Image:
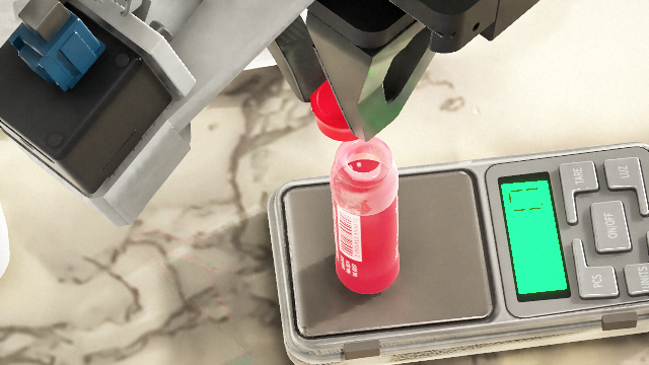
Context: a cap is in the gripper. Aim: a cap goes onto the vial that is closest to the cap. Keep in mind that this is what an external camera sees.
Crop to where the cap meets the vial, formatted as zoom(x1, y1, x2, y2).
zoom(240, 30, 410, 200)
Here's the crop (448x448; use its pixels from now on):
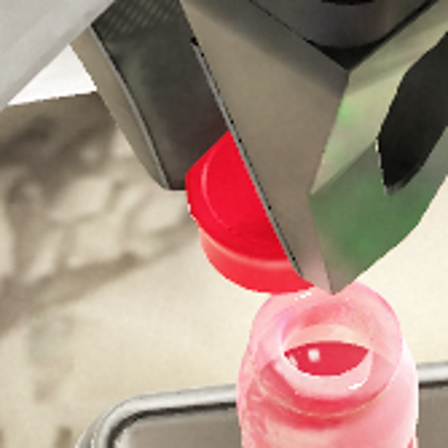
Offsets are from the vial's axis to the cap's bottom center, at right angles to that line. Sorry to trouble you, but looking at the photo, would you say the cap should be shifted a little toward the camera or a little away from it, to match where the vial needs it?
toward
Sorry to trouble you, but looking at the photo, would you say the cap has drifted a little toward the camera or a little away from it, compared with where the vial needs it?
away
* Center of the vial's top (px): [325, 335]
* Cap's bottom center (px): [278, 229]
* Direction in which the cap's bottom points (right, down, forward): [0.03, 0.52, 0.85]
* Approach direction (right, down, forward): [0.04, 0.52, 0.85]
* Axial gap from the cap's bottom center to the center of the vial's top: 9.9 mm
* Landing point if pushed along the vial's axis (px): [280, 282]
